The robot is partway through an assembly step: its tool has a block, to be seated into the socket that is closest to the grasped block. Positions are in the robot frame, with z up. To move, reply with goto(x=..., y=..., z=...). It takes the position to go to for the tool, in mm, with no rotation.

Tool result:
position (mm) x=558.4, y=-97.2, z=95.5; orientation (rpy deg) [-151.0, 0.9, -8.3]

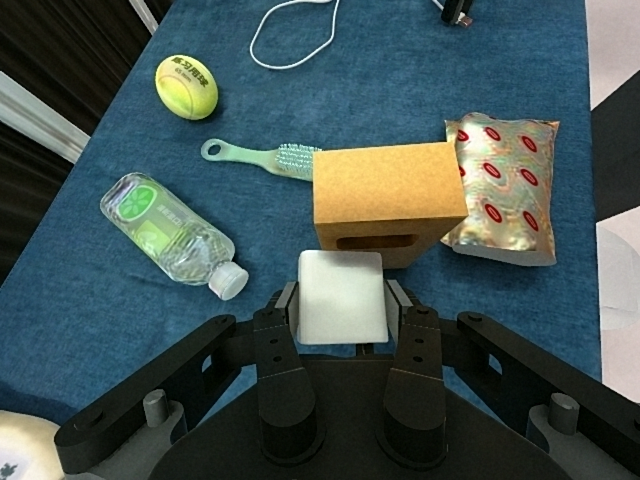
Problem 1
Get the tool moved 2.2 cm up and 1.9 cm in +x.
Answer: goto(x=577.4, y=-97.2, z=117.5)
